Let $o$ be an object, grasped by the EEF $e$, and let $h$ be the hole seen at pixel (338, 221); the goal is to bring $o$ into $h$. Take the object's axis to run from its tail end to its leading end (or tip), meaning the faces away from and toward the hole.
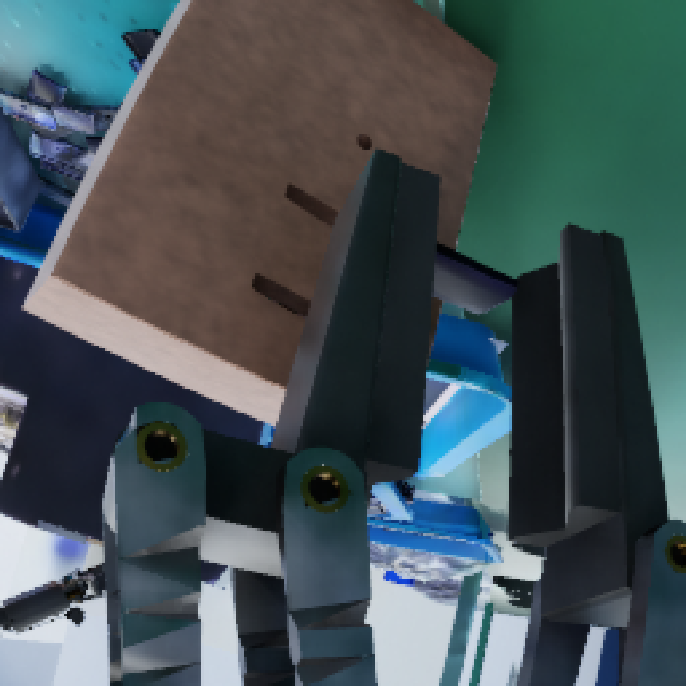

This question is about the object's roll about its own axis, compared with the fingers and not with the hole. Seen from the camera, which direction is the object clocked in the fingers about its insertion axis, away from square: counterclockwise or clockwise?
clockwise

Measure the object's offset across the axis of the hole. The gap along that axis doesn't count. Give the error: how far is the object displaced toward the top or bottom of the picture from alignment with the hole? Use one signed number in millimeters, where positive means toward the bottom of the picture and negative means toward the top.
+21 mm

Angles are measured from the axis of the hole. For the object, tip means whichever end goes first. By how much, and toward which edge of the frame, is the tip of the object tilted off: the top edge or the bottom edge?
8° toward the bottom edge
